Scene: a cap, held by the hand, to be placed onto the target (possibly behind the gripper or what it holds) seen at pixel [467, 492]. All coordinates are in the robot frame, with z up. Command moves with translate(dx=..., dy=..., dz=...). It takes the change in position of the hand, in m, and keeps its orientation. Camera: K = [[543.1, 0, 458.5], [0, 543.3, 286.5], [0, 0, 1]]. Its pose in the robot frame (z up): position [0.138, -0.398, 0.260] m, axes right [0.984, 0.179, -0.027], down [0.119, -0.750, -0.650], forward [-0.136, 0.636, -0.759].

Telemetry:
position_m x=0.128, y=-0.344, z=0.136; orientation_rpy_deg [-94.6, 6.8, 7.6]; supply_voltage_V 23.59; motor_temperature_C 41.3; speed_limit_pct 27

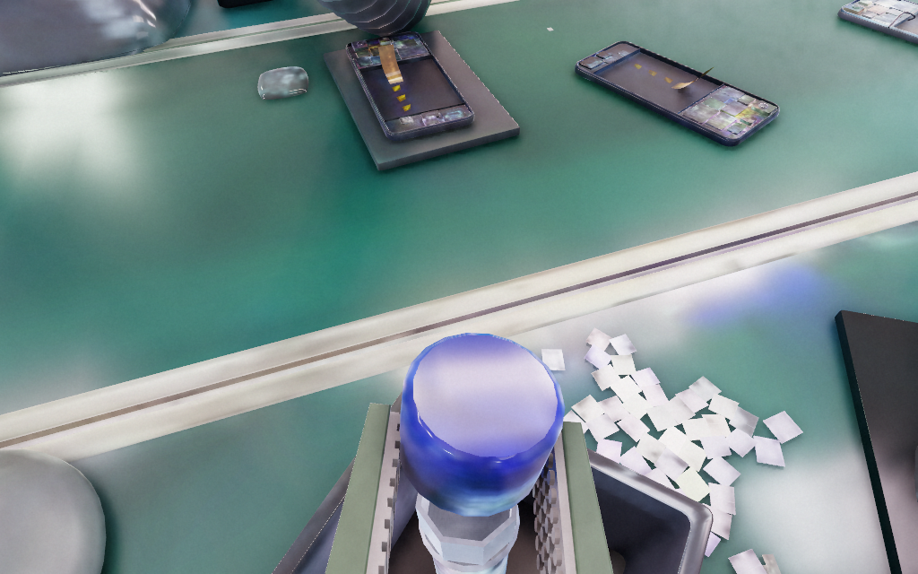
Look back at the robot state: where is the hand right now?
x=0.128, y=-0.344, z=0.136
